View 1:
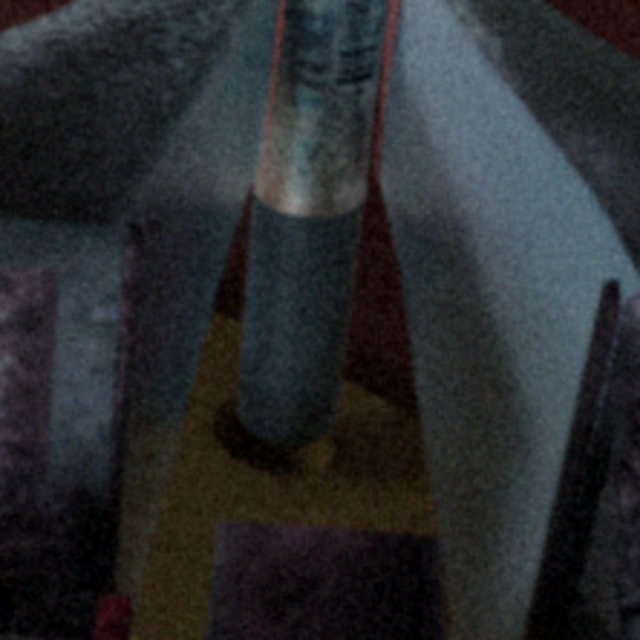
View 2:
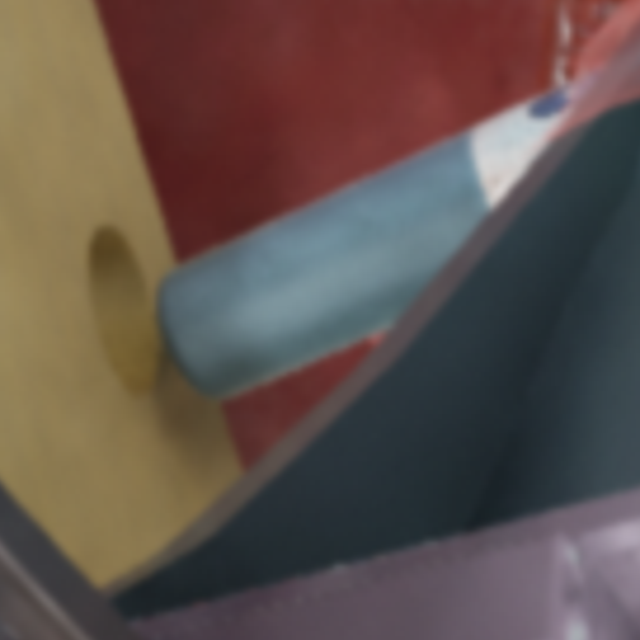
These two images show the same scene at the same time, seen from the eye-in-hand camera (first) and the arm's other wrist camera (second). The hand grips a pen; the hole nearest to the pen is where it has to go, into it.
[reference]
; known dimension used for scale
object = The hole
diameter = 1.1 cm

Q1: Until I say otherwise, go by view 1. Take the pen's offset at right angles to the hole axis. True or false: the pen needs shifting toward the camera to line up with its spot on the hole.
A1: False
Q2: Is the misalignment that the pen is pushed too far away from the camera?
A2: No
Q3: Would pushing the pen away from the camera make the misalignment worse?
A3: No
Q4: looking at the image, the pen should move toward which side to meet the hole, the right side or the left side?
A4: the left side
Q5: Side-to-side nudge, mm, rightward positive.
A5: -0.8 mm
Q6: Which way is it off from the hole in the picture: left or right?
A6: Right
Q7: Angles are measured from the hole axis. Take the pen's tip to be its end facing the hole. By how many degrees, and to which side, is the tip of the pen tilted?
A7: 10.7° to the right
